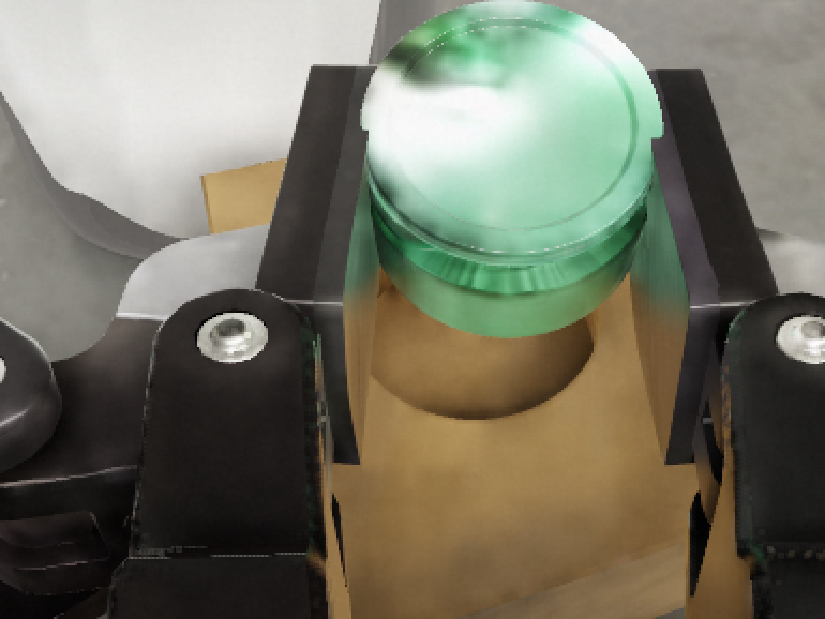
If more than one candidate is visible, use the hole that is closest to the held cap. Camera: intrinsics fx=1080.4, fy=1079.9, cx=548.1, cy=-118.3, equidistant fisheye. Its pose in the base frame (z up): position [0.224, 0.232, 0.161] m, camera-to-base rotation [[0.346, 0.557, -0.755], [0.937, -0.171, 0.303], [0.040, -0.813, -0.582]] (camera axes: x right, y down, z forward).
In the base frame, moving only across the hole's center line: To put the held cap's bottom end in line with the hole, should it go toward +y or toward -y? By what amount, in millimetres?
3 mm -y
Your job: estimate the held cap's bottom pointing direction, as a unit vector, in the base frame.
[-0.16, 0.05, -0.99]
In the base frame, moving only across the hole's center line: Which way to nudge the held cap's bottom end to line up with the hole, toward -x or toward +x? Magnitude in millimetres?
4 mm -x
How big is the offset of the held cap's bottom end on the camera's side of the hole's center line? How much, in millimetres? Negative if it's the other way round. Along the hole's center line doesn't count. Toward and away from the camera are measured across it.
3
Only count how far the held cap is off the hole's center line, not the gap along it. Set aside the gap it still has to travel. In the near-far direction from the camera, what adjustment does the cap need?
Move it farther from the camera.
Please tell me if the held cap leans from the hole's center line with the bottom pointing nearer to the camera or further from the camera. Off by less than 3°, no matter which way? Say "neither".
further
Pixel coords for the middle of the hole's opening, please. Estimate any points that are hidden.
(473, 307)
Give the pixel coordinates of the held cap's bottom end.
(505, 211)
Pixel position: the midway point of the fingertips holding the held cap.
(505, 142)
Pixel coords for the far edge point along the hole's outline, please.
(474, 208)
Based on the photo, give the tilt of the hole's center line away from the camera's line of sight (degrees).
32
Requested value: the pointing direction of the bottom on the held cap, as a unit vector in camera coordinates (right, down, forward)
[-0.05, 0.70, 0.71]
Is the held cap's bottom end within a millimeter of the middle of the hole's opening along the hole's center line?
no
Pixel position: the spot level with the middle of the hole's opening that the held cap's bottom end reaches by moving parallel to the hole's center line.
(503, 324)
